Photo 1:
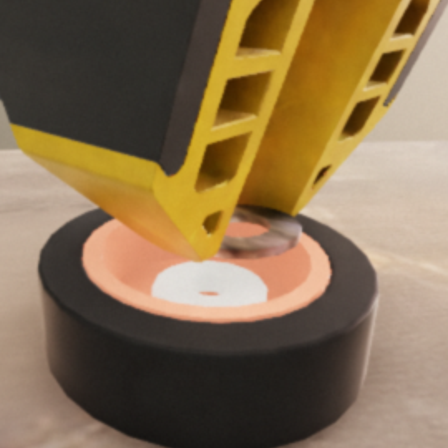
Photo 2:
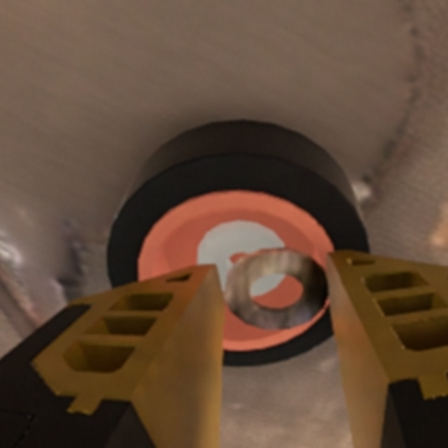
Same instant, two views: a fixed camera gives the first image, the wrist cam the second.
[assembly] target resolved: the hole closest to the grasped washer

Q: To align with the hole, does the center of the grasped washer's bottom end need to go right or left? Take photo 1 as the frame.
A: left
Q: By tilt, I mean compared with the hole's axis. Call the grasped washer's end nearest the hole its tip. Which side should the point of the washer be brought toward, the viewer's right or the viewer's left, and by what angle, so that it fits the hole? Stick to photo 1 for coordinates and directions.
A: The viewer's left, 2°
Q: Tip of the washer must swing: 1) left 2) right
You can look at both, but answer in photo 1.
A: 1
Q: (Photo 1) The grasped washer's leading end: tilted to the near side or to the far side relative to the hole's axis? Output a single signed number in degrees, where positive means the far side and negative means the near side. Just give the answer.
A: -1
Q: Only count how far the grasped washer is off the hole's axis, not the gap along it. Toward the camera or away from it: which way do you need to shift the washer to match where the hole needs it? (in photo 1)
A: Toward
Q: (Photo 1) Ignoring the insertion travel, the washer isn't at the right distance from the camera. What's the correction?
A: Bring it closer to the camera.
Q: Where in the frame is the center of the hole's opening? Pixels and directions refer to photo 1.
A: (205, 250)
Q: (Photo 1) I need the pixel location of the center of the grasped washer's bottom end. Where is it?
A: (239, 233)
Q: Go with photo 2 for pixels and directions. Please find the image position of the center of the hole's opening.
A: (238, 282)
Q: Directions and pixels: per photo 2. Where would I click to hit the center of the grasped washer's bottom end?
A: (276, 288)
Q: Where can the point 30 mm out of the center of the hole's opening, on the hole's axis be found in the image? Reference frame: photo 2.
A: (233, 378)
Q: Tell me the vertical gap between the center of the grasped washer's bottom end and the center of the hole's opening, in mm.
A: 1.4 mm
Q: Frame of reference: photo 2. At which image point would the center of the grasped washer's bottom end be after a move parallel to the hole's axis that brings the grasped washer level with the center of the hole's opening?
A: (276, 285)
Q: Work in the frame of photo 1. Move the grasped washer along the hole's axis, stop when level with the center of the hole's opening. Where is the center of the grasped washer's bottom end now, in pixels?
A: (239, 239)
